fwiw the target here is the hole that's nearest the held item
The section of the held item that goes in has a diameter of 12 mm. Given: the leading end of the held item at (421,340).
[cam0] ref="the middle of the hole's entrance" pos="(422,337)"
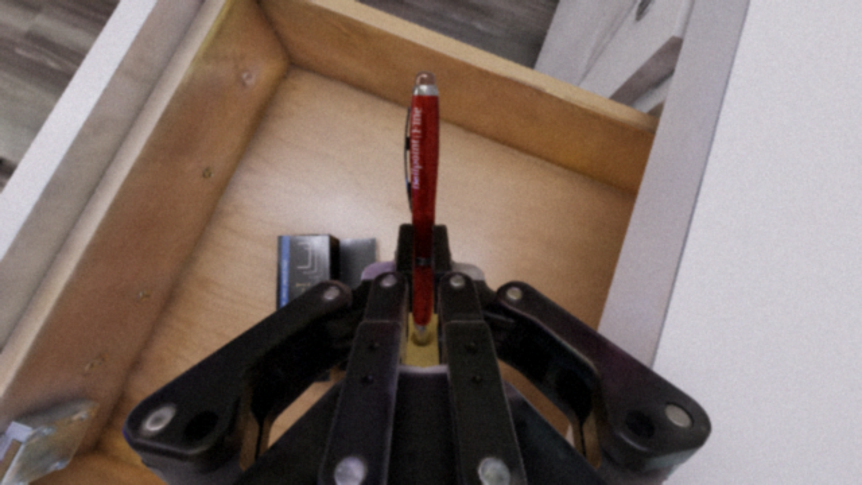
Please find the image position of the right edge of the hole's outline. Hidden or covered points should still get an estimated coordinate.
(434,338)
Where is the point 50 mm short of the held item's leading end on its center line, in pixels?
(422,264)
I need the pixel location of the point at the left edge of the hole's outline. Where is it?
(410,337)
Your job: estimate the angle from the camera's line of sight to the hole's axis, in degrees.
45.9 degrees
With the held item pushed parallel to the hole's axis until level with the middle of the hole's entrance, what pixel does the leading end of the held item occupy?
(421,342)
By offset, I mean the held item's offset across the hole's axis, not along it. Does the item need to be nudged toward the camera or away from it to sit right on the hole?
Away from it
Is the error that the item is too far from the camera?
No
